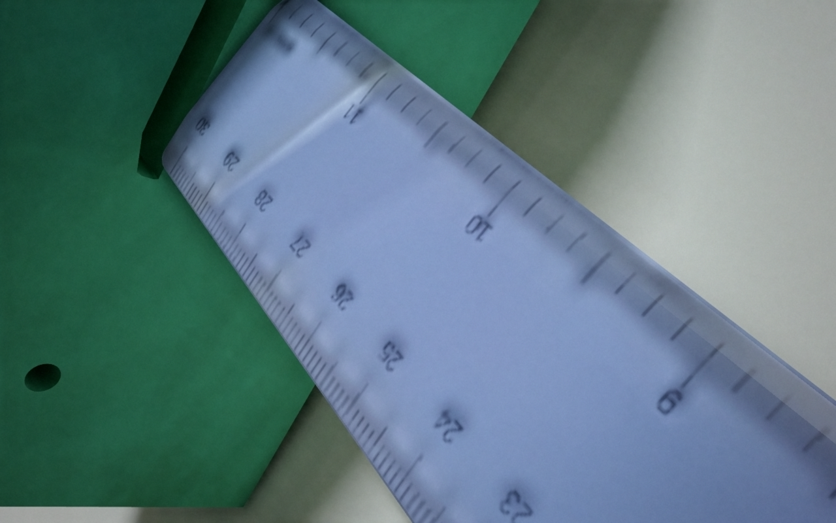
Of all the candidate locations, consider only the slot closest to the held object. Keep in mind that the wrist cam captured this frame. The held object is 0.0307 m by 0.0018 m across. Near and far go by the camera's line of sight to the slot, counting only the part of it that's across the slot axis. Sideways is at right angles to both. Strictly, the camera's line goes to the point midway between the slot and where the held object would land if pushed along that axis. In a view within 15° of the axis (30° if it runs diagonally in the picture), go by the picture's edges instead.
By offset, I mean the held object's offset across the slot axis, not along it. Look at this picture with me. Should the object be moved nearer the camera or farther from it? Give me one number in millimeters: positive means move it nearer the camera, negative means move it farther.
+2.5 mm
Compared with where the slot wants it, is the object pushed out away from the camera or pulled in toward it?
Pushed out
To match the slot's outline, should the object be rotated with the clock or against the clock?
against
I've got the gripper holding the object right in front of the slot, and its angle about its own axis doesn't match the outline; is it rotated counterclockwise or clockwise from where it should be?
It's rotated 12° clockwise from where it should be.
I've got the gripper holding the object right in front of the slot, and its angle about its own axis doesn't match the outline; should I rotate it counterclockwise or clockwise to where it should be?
Rotate it 12° counterclockwise.
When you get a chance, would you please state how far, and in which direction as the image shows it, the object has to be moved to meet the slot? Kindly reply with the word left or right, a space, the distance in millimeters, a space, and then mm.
left 2.5 mm
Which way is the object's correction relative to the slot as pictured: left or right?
Left
